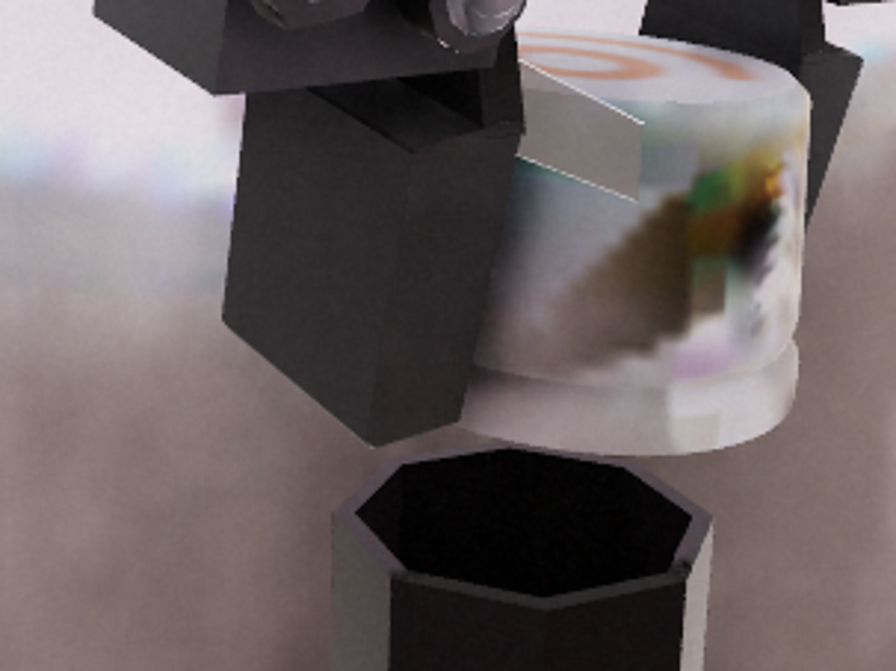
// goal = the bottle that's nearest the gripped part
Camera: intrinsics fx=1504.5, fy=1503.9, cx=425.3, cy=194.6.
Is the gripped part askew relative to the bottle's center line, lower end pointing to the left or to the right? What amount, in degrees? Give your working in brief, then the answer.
Lower end at [562, 358]
20 mm back along its center line: [588, 75]
If it were straight, that would be at [575, 72]
The difference has a component of 12.5 px to the right
At about 15.21 px/mm, that's 12.5 / 15.21 = 0.8 mm
Its rear end leans asin(0.8 / 20) = 2° that way, so its lower end points to the left
Answer: Left, 2°
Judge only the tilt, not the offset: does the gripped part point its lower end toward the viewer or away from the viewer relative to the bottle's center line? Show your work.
If it were straight, the gripped part would be seen about 71° from end-on
It's seen about 69° from end-on
Its rear end leans 71 - 69 = 2° toward the viewer, so its lower end points away from the viewer
Answer: Away
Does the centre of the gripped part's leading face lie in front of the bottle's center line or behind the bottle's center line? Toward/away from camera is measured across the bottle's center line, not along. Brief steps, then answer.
Lower end at [562, 358], bottle at [526, 514]
Gap along the axis ≈ 10.5 mm
Pushed straight on, it lands at [555, 499]
Its miss has a component of 15.9 px away from the viewer
Scale that way ≈ 6.06 px/mm
Offset = 15.9 / 6.06 = 2.6 mm
Answer: Behind
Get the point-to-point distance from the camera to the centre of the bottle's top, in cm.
10.7 cm
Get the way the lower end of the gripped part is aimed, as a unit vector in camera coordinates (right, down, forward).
[-0.06, 0.96, 0.26]
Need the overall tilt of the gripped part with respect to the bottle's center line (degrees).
3°
